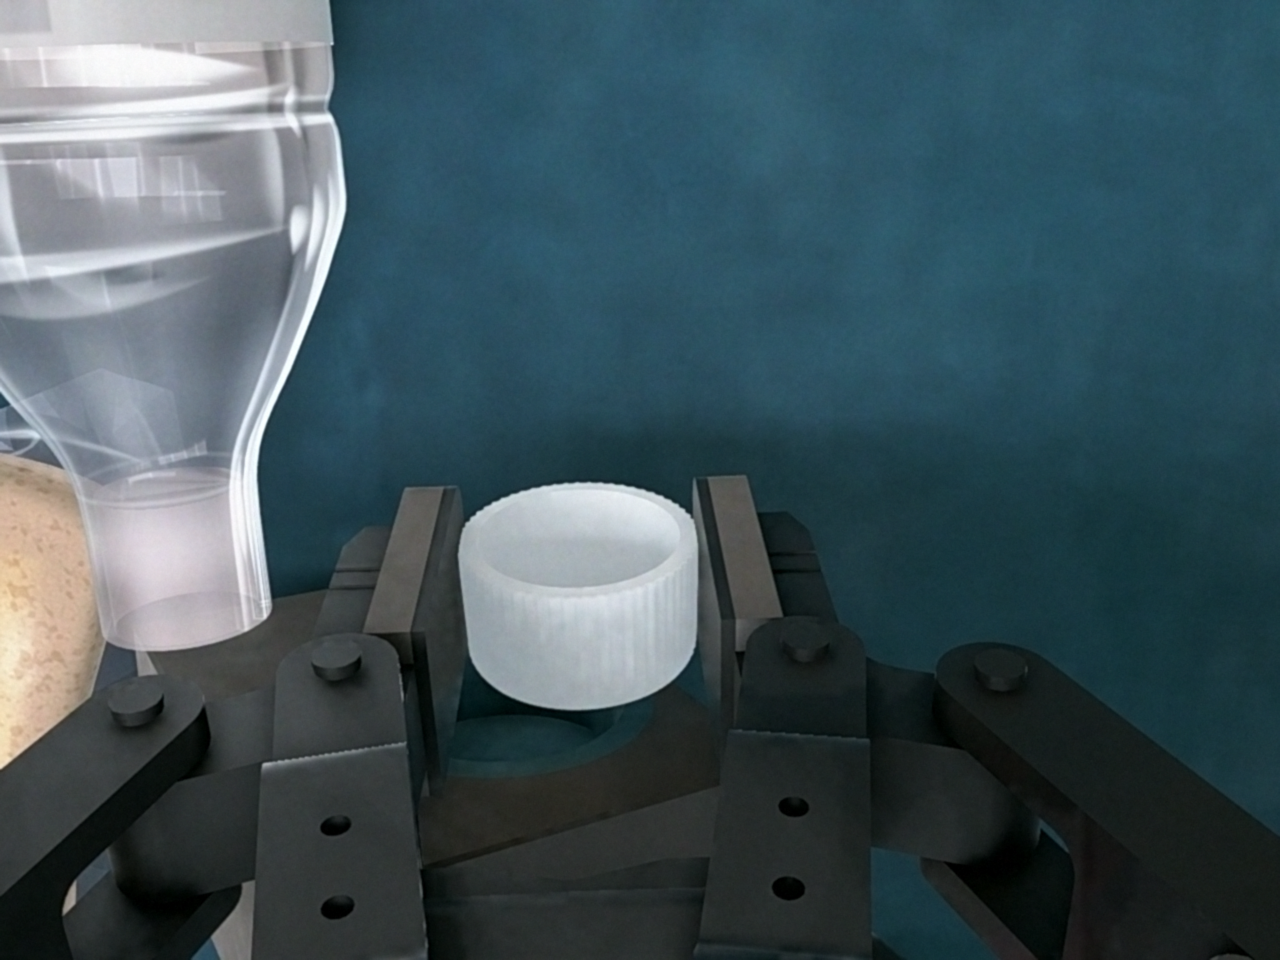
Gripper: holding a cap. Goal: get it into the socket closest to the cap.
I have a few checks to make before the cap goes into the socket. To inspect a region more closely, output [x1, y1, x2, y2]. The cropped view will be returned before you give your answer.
[250, 140, 1040, 930]
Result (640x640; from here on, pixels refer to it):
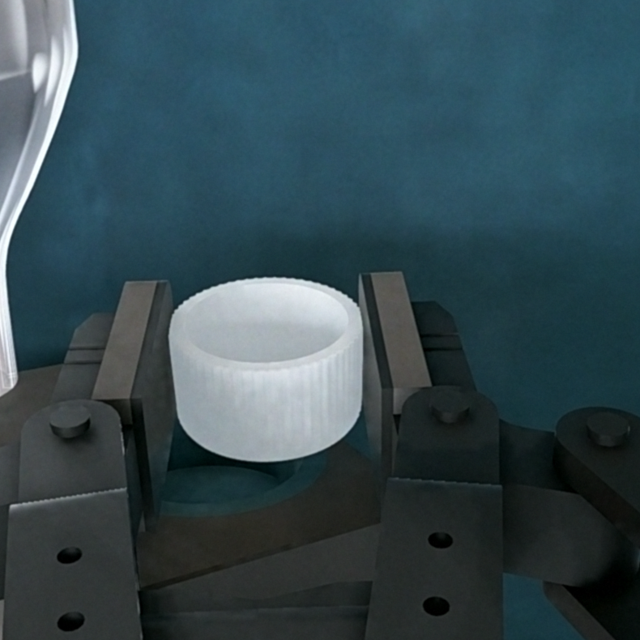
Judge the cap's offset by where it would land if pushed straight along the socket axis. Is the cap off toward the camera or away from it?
toward
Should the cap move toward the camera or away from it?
away
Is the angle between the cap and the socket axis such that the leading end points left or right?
right
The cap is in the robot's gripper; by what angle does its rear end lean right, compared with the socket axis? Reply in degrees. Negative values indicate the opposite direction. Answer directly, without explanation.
-2
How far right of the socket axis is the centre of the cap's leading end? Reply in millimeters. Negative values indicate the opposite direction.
11.0
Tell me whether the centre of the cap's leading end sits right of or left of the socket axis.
right
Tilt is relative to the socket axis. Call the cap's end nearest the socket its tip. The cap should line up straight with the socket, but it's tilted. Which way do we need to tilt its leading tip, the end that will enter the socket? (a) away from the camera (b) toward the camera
b
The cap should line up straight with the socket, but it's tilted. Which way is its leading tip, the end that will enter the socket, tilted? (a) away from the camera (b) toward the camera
a
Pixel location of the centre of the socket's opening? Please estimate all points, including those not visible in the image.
[205, 455]
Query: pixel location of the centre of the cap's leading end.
[269, 411]
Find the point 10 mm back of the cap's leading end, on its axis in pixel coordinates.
[267, 360]
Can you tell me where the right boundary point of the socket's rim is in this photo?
[303, 452]
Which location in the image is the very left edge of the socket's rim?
[106, 458]
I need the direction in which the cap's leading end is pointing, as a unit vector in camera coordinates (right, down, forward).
[0.02, 0.90, 0.44]
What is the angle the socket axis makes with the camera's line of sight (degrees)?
64
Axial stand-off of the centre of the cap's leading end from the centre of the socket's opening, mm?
9.3 mm
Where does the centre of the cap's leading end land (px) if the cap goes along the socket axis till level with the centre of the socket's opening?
[270, 462]
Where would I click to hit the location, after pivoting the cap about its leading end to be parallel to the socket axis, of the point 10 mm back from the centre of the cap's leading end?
[269, 356]
